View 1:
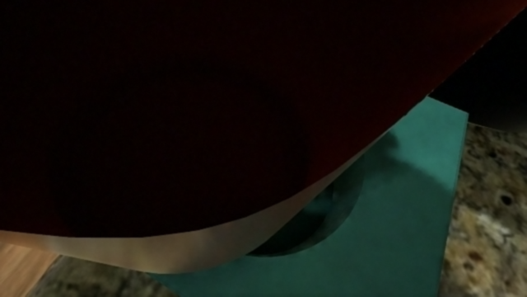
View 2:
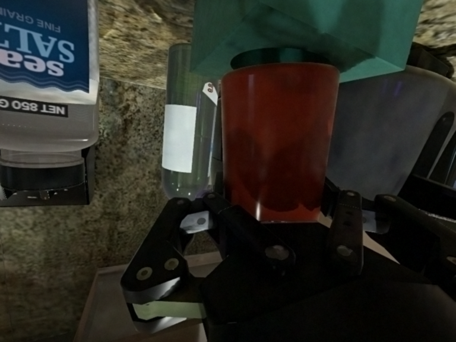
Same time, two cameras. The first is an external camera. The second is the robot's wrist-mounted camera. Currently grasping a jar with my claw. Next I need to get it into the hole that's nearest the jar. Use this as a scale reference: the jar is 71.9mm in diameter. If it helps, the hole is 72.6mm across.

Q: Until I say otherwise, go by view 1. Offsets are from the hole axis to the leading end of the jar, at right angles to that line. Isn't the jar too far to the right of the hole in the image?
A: No
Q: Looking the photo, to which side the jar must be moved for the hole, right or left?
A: Right
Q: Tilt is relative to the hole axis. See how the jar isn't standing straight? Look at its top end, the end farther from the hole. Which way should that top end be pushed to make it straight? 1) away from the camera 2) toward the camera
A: 2
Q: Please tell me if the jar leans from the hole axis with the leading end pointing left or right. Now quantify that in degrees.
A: left, 9°
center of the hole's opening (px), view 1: [265, 146]
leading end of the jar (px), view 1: [195, 144]
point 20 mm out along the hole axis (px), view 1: [268, 117]
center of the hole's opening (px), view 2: [278, 69]
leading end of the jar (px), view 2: [276, 72]
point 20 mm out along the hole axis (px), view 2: [274, 97]
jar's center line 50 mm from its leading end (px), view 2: [272, 149]
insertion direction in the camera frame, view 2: [0.12, -0.97, -0.19]
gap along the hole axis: 9.1 mm
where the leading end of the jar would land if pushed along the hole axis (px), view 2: [279, 57]
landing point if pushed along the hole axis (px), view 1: [201, 155]
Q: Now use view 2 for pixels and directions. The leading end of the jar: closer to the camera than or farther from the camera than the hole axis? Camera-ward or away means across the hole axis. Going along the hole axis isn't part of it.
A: closer
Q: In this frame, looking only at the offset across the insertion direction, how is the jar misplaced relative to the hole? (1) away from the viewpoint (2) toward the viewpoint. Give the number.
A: 2
